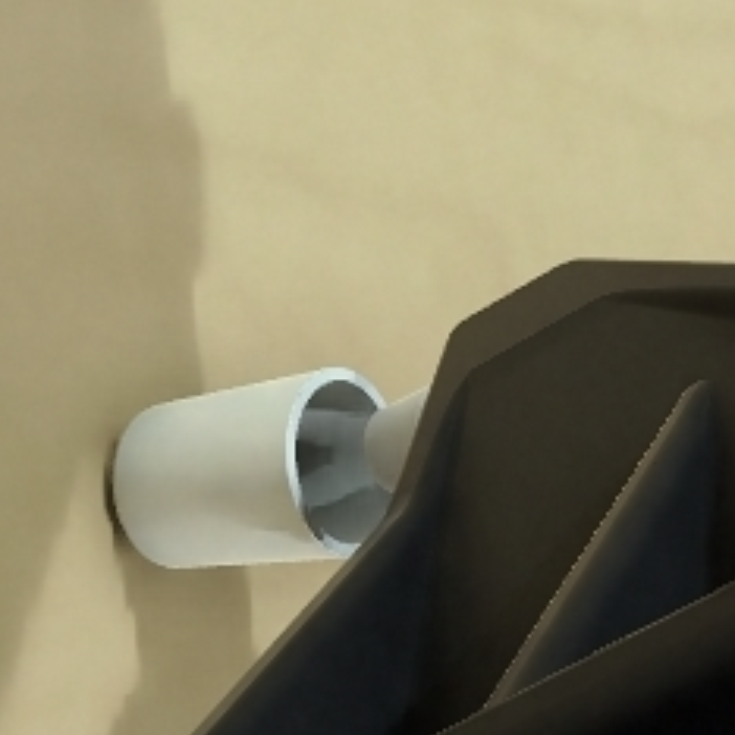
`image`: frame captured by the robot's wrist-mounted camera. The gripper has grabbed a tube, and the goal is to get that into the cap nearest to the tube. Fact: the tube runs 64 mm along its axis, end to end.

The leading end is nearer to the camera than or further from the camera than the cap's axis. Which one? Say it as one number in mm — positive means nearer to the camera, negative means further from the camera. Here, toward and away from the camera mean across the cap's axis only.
-2

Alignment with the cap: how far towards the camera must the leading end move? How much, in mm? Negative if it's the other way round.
2

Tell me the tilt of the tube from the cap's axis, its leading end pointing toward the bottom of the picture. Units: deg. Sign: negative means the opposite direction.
2

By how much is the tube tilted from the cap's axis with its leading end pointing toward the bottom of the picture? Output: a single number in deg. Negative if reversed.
2

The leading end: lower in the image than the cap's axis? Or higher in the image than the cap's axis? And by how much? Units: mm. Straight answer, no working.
0 mm

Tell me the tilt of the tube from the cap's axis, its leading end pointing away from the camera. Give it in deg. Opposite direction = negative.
6

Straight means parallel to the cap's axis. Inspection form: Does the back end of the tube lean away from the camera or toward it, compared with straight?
The back end leans 6° toward the camera.

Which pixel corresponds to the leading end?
(388, 450)

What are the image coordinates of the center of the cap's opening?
(346, 461)

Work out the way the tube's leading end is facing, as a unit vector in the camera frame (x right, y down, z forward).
[-0.76, 0.21, 0.61]

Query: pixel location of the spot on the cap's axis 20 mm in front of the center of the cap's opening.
(558, 434)

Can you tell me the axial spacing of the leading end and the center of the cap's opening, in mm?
3 mm
